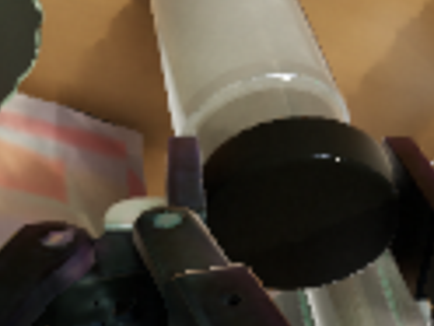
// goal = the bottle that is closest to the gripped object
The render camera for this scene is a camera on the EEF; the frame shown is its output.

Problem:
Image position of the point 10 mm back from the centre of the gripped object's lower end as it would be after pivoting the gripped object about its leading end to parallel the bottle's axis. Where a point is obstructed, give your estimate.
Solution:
(305, 224)
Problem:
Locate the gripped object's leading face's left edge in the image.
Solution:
(199, 210)
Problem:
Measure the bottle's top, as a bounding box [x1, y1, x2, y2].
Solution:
[180, 78, 350, 203]
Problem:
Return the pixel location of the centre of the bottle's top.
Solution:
(266, 146)
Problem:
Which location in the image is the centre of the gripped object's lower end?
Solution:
(294, 190)
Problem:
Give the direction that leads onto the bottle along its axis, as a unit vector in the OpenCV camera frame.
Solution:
[-0.11, -0.68, 0.72]
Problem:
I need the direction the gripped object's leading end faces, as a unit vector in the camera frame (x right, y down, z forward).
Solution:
[0.03, -0.67, 0.75]
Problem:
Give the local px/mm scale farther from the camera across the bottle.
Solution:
2.8
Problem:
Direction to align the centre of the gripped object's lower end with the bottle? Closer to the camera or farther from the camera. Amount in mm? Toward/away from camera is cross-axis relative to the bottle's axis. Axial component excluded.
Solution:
farther, 0.2 mm
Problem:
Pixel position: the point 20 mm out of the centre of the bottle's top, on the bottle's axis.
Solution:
(285, 209)
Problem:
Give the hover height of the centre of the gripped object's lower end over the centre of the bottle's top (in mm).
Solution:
15.7 mm
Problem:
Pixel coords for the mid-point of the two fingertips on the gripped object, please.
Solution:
(288, 173)
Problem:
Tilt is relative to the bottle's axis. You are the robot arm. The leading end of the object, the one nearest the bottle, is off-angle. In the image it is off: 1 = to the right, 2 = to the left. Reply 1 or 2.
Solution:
1
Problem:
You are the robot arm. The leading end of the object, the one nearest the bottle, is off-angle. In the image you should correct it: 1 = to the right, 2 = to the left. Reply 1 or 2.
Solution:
2
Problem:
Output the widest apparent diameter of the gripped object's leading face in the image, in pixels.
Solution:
198 px
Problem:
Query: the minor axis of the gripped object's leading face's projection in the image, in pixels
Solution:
135 px
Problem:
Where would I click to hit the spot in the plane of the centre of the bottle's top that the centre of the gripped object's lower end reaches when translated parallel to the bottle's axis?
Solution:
(279, 142)
